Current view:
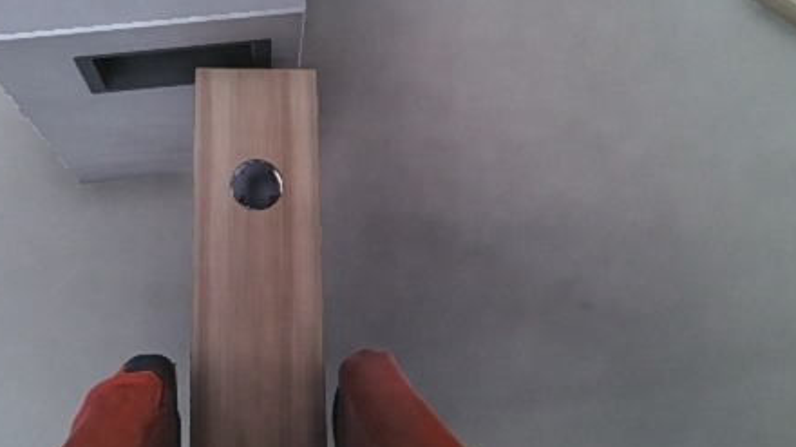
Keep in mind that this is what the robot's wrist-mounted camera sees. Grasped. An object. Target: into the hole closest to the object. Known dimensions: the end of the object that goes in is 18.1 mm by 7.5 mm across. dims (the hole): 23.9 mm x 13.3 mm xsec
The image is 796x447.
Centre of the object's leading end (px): [255, 76]
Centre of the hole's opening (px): [177, 67]
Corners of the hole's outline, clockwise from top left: [91, 59], [254, 43], [254, 75], [106, 89]
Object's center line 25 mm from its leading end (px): [256, 238]
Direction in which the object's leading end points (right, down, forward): [-0.01, -0.95, 0.30]
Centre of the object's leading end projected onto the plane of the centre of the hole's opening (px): [253, 59]
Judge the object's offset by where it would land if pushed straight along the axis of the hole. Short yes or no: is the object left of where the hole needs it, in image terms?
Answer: No
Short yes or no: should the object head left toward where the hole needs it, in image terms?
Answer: Yes
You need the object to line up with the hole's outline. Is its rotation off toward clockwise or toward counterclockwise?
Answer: It's off toward clockwise.
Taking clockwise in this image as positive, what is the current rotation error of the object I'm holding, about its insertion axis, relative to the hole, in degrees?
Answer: +3°
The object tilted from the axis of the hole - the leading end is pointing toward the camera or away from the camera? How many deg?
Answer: 1° away
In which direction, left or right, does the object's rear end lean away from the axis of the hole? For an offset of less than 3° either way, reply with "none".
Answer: Left
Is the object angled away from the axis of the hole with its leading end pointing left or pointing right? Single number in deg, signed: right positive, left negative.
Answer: 5
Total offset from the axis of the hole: 0.0118 m
